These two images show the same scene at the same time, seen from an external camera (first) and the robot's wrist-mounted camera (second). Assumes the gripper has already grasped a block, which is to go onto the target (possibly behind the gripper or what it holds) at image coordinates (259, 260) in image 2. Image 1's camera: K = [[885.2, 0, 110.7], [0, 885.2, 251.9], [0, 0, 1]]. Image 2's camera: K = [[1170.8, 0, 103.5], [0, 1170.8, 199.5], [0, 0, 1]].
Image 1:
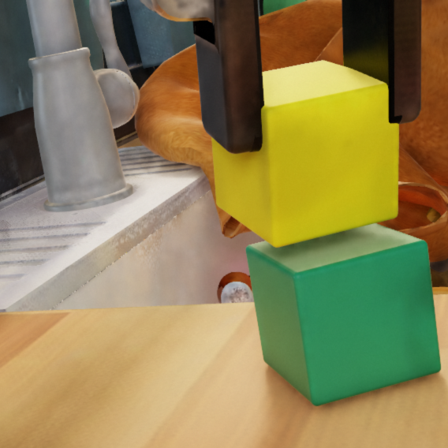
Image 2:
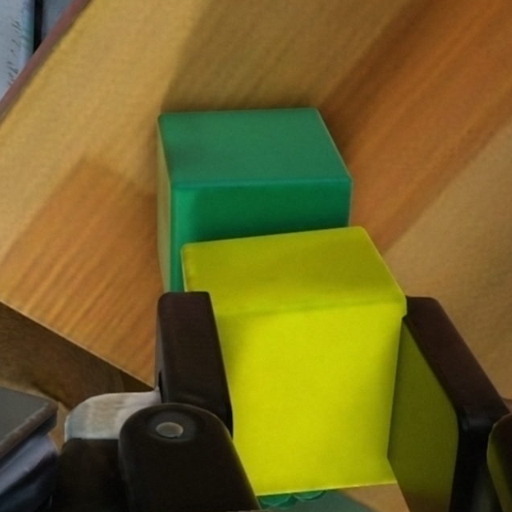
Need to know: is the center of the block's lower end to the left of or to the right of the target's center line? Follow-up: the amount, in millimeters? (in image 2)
0 mm

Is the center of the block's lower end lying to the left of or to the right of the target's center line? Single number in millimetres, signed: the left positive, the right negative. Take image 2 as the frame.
0
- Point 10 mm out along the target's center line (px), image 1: [324, 197]
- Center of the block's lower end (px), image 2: [277, 316]
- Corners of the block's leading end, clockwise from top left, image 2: [179, 242], [364, 223], [371, 388], [195, 405]
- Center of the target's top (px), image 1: [330, 242]
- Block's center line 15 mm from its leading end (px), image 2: [290, 357]
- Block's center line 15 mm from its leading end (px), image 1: [300, 147]
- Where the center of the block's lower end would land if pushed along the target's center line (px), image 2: [271, 296]

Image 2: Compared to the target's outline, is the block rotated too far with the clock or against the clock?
against

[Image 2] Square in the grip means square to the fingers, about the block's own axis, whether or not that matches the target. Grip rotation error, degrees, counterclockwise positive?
+8°

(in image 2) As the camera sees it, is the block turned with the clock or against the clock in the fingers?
against
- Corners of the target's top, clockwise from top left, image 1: [244, 245], [360, 216], [428, 240], [294, 274]
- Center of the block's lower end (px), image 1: [303, 212]

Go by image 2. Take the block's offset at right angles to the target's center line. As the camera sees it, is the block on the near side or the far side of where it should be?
the far side

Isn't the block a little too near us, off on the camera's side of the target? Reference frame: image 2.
No

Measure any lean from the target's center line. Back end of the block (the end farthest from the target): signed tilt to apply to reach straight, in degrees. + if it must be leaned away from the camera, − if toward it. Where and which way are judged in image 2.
10°
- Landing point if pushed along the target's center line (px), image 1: [306, 238]
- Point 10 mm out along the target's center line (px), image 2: [269, 293]
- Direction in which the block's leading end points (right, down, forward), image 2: [0.01, -0.31, 0.95]

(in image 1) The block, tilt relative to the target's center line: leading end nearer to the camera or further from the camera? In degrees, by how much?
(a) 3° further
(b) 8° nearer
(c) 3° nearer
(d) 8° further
d

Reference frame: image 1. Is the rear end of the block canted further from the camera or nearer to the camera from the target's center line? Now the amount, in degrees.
8° nearer
